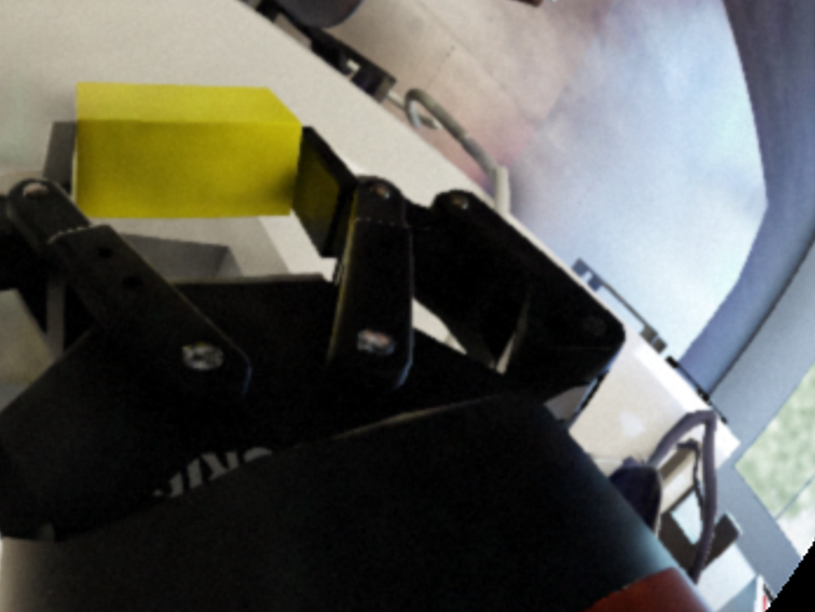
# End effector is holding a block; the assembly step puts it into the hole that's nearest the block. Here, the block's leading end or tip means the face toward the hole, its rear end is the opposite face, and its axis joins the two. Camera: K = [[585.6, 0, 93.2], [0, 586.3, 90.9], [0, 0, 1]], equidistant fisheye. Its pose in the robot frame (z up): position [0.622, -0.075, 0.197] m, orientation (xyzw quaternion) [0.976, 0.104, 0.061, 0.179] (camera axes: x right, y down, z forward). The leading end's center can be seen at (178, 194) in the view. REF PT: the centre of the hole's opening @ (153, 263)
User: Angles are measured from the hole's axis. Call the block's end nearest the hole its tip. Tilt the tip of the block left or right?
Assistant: Left

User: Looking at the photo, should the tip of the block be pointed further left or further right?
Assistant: It should be pointed further left.

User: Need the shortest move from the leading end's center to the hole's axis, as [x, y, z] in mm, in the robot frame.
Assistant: [-0.1, 0.0, 0.0]

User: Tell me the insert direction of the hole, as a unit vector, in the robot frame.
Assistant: [0.00, -1.00, 0.00]

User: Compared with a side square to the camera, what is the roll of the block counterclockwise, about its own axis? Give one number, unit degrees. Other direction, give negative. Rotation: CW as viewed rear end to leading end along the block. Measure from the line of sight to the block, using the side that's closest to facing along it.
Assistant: 12

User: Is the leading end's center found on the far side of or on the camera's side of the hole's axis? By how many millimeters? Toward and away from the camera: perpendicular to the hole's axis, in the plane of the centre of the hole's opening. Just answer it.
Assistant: 0.0 mm
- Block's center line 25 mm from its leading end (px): (186, 115)
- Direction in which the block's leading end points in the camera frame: [-0.04, 0.94, 0.33]
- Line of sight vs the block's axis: 61°
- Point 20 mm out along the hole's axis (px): (172, 211)
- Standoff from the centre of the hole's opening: 26.2 mm
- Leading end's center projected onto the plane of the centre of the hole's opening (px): (154, 263)
